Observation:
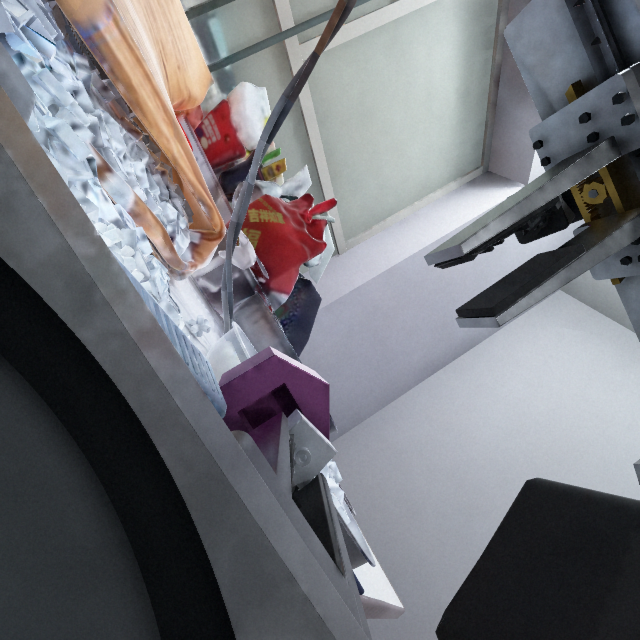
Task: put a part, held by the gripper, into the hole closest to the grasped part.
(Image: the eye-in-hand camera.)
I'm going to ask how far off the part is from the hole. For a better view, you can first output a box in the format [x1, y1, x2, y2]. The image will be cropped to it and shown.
[200, 340, 420, 560]
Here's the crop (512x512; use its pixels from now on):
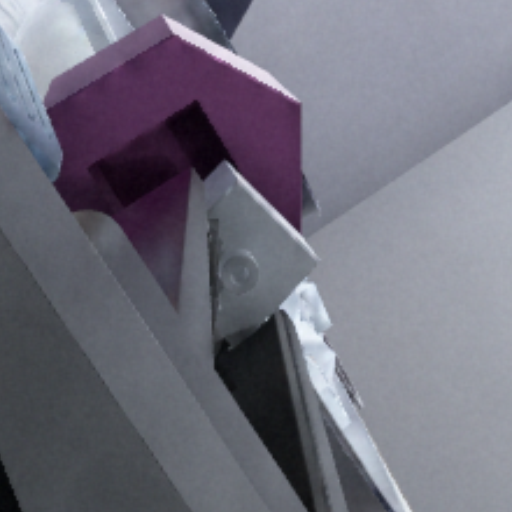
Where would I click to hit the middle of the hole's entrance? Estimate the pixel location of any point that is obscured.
(174, 185)
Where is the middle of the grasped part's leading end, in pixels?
(223, 238)
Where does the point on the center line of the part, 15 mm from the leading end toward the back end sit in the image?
(239, 272)
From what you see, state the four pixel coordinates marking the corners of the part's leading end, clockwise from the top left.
(224, 159), (299, 234), (221, 318), (143, 243)
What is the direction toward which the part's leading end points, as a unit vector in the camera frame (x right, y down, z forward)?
[-0.22, 0.02, 0.98]
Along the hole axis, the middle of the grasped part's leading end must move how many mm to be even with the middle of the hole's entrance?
2.8 mm
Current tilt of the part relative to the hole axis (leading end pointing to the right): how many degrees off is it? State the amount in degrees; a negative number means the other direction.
-2
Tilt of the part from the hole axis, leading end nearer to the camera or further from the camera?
Further
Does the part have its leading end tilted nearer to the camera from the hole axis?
No
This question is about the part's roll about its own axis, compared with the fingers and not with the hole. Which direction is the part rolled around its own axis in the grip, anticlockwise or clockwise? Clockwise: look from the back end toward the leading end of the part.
Anticlockwise
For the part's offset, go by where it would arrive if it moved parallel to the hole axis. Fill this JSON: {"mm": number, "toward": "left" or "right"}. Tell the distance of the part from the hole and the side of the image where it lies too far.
{"mm": 4.9, "toward": "right"}
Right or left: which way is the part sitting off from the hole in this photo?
right
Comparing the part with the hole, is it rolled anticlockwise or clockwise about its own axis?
Anticlockwise
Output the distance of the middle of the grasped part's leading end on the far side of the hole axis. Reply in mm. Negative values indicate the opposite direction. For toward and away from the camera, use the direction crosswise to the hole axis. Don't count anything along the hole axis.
+9.9
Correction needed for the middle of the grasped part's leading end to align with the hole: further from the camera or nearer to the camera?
Nearer
